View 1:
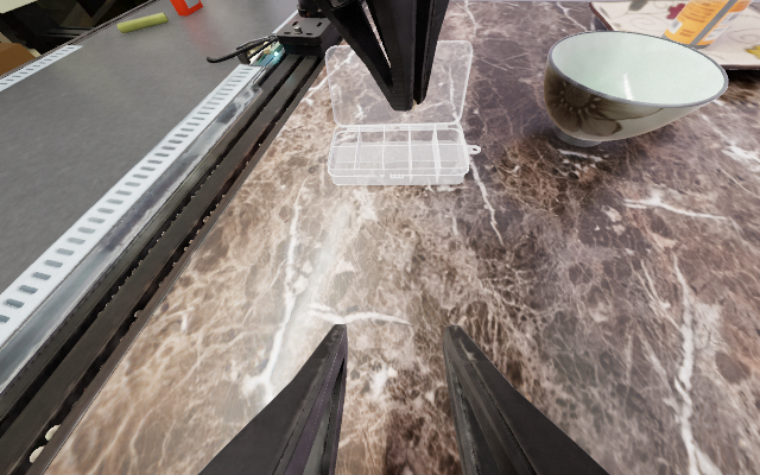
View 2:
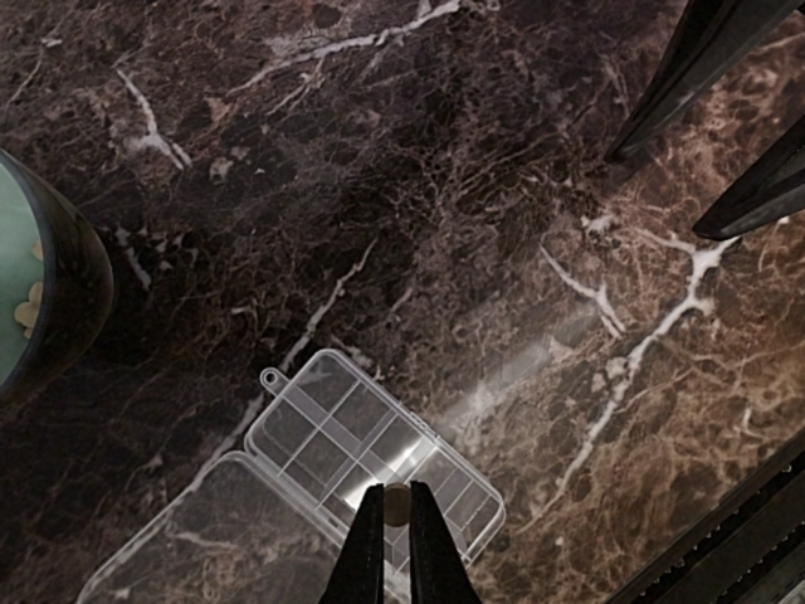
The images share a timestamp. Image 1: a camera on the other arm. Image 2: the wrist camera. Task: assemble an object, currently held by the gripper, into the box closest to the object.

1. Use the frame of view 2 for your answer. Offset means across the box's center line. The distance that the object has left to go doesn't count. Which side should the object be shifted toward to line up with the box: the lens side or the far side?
the far side

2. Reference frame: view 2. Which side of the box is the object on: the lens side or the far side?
the lens side
